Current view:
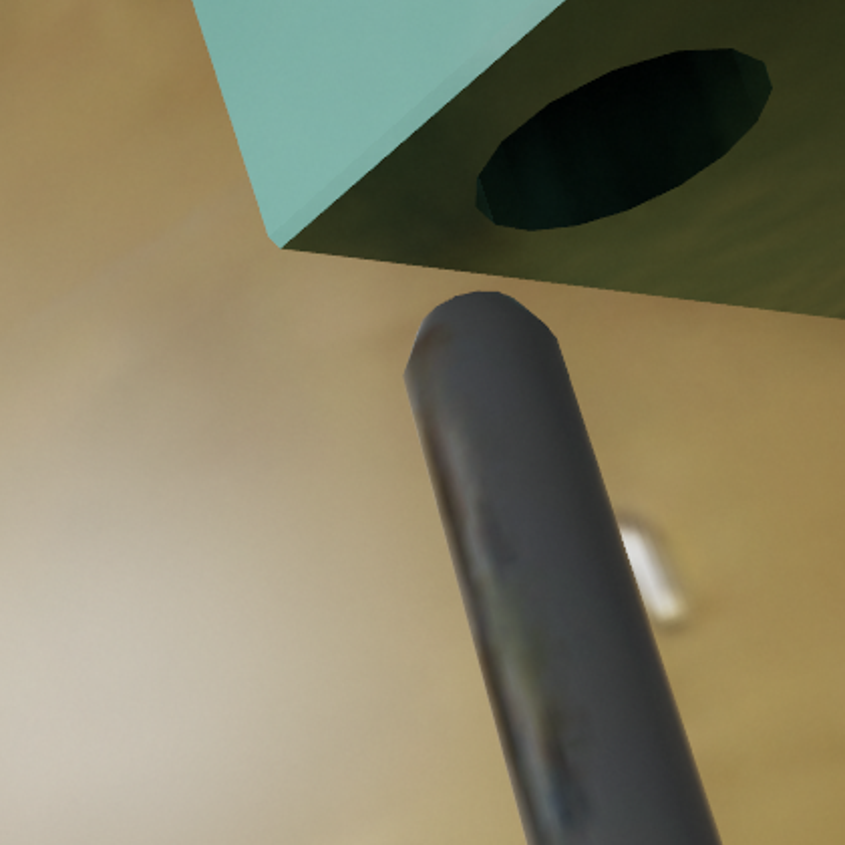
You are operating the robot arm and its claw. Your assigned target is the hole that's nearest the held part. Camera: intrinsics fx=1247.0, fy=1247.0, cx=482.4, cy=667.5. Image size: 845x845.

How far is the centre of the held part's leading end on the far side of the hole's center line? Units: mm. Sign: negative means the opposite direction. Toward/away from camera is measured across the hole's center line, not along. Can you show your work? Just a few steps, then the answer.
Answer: Leading end at [469, 327], hole at [621, 148]
Gap along the axis ≈ 3.1 mm
Pushed straight in, it lands at [448, 265]
Its miss has a component of 44.0 px farther from the camera
Scale that way ≈ 9.48 px/mm
Offset = 44.0 / 9.48 = 4.6 mm
=> 4.6

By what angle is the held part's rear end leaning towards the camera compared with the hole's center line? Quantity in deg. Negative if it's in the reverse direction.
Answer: 16

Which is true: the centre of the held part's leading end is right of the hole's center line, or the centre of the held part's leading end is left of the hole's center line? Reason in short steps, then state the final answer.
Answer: Leading end at [469, 327], hole at [621, 148]
Gap along the axis ≈ 3.1 mm
Pushed straight in, it lands at [448, 265]
Its miss has a component of 200.8 px left
Scale that way ≈ 23.37 px/mm
Offset = 200.8 / 23.37 = 8.6 mm
=> Left
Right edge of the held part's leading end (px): [537, 301]
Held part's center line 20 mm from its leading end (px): [589, 732]
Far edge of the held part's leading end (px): [487, 364]
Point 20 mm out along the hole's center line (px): [782, 608]
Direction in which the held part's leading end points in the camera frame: [-0.24, -0.90, 0.35]
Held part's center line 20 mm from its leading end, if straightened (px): [609, 745]
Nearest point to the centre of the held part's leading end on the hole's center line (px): [645, 217]
